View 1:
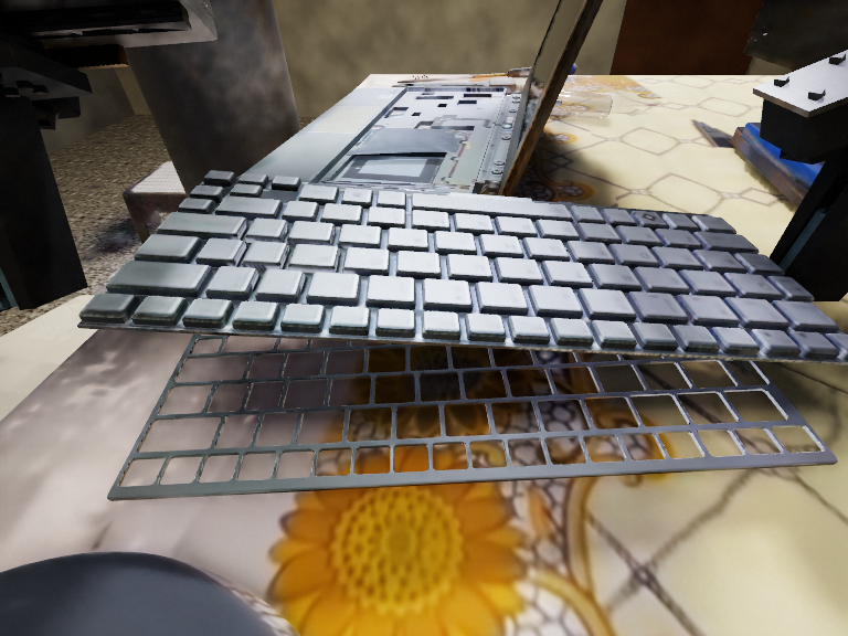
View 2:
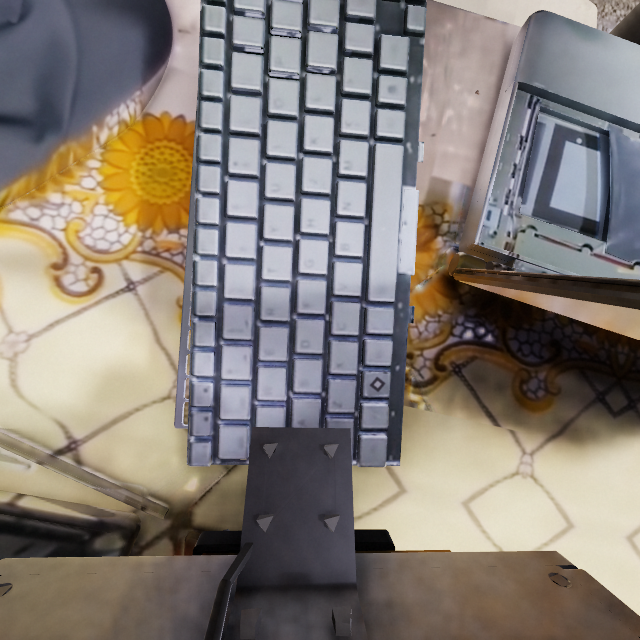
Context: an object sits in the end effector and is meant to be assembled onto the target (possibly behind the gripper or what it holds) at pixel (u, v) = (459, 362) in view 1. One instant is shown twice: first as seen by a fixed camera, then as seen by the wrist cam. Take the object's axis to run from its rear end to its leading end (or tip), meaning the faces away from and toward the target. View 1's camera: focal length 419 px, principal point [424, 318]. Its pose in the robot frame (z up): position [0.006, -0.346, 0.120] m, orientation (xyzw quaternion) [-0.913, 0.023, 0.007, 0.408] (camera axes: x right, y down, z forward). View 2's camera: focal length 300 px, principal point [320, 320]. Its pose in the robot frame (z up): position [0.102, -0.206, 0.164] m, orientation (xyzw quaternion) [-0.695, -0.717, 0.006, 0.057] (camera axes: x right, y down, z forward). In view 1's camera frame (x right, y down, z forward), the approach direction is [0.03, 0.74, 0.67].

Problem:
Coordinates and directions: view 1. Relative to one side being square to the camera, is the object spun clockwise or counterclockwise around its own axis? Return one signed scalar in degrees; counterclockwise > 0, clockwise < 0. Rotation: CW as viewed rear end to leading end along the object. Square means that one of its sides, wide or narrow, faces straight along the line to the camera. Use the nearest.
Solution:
15
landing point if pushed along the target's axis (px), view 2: [307, 239]
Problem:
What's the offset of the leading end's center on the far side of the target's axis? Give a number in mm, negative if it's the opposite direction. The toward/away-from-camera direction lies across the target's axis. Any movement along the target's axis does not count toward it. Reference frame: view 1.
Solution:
20.4
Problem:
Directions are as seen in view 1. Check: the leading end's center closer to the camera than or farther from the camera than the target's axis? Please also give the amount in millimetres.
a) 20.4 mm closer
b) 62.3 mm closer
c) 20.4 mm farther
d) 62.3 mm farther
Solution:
c
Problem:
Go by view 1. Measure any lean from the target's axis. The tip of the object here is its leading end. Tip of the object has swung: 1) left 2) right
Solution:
1
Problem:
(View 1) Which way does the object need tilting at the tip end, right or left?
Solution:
Right
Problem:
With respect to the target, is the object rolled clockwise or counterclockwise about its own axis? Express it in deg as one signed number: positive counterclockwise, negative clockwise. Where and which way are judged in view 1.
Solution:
0
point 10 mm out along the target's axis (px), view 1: [459, 347]
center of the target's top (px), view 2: [278, 219]
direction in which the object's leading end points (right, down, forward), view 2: [-0.08, -0.04, 1.00]
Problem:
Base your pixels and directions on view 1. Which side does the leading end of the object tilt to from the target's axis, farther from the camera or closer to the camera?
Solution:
closer
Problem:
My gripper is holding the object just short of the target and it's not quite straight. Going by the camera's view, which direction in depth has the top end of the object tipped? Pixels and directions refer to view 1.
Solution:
Away from the camera
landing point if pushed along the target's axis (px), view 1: [480, 332]
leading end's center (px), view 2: [310, 206]
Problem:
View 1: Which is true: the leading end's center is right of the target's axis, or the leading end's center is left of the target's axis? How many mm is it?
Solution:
9.0 mm right
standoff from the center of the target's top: 44.7 mm
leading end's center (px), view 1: [486, 254]
